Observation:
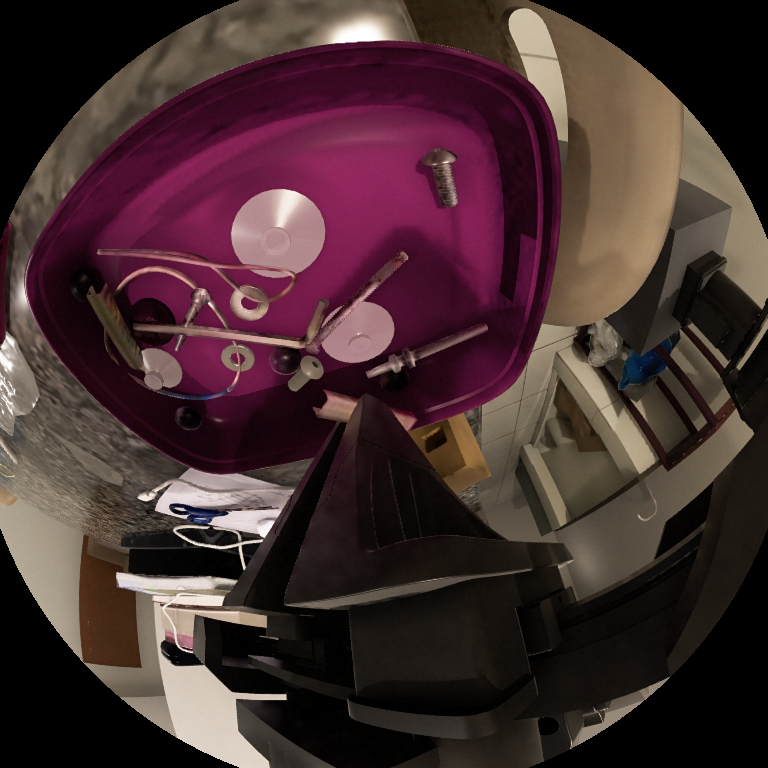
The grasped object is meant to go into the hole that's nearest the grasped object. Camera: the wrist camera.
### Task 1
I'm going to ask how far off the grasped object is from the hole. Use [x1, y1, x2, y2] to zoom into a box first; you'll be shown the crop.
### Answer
[380, 390, 480, 490]
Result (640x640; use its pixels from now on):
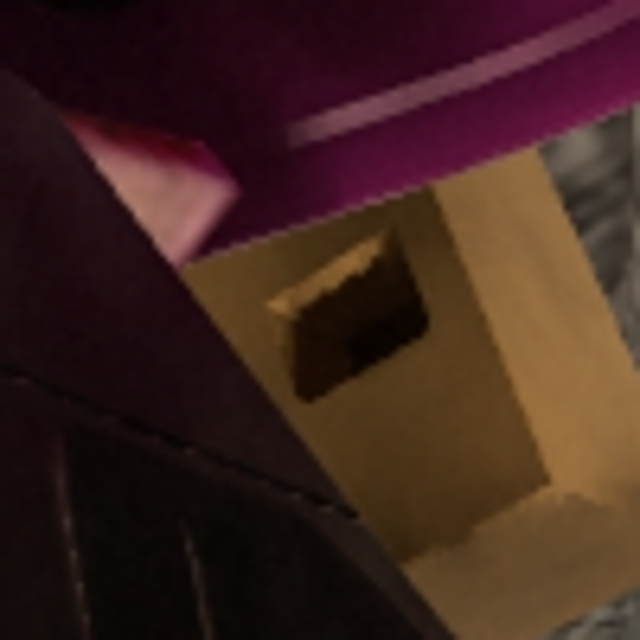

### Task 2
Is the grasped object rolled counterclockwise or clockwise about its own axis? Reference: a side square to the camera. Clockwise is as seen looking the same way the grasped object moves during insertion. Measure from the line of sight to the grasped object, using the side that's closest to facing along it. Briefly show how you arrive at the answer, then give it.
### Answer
Across its leading end, its midline runs from x=153, y=254 to x=223, y=167
Square to the camera, that would run from x=176, y=269 to x=200, y=153
So it's rolled about 33° clockwise
Final answer: Clockwise

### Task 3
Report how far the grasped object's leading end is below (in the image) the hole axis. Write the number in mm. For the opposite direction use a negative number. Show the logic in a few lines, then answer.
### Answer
Leading end at x=188, y=211, hole at x=346, y=317
Gap along the axis ≈ 21.8 mm
Pushed straight in, it lands at x=356, y=295
Its miss has a component of 23.9 px up in the image
Scale that way ≈ 13.15 px/mm
Offset = 23.9 / 13.15 = 1.8 mm
Final answer: -1.8

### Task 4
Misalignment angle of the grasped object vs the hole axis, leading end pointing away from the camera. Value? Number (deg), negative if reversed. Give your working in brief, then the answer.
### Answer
Leading end at x=188, y=211
10 mm back along its center line: x=91, y=191
If it were straight, that would be at x=95, y=164
The difference has a component of 7.0 px towards the camera
At about 11.29 px/mm, that's 7.0 / 11.29 = 0.6 mm
Its back end leans asin(0.6 / 10) = 3° that way, so its leading end points away from the camera
Final answer: 3

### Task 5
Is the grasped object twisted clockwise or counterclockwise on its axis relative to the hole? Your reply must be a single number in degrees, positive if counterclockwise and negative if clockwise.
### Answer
16

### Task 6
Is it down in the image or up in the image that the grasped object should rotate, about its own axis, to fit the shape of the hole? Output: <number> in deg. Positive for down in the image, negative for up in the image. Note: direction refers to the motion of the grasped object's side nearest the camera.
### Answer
16
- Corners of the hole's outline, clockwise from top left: x=264, y=305, x=393, y=223, x=434, y=329, x=299, y=409
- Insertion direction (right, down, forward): [0.65, 0.39, 0.65]
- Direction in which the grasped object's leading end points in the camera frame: [0.68, 0.23, 0.70]
